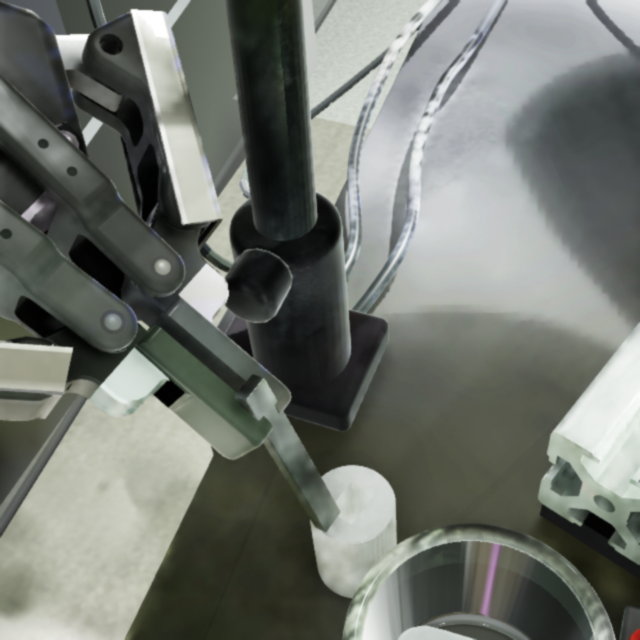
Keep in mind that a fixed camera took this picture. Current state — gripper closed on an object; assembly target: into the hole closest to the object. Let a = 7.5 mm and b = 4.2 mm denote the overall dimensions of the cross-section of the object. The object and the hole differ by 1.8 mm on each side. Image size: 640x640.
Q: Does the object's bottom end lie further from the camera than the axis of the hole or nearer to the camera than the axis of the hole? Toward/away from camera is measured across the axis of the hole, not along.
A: nearer
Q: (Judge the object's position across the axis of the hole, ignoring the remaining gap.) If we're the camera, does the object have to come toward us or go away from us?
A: away from us
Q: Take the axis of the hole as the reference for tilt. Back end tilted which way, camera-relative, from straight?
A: Away from the camera.
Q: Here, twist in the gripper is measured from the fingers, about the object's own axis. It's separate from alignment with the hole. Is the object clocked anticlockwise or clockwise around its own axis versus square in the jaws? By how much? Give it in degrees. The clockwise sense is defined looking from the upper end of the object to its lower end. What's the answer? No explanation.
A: clockwise, 1.5 degrees
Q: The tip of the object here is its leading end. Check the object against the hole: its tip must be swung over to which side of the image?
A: Left
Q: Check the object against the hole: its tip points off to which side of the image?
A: Right
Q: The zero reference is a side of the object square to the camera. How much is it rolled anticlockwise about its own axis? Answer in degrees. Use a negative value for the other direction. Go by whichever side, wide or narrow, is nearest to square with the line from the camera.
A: 28.4
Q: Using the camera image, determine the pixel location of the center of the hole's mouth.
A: [351, 502]
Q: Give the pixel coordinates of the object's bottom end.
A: [328, 520]
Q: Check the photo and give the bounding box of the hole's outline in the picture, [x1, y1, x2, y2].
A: [328, 481, 374, 524]
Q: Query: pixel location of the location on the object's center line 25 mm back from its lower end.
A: [296, 467]
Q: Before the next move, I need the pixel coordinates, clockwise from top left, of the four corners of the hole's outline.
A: [351, 481], [374, 495], [351, 524], [328, 510]
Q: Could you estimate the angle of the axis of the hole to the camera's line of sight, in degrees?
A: 28.9 degrees
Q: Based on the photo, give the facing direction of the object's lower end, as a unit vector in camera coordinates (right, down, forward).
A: [0.33, 0.68, 0.66]
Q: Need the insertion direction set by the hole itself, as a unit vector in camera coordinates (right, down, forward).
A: [0.07, 0.63, 0.77]
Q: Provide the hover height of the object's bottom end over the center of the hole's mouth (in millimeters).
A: 3.6 mm
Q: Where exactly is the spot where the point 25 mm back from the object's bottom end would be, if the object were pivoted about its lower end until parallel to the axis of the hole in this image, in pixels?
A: [322, 473]
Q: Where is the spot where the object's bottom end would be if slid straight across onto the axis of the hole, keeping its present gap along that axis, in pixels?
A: [351, 496]
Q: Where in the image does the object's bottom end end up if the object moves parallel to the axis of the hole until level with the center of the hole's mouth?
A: [329, 526]
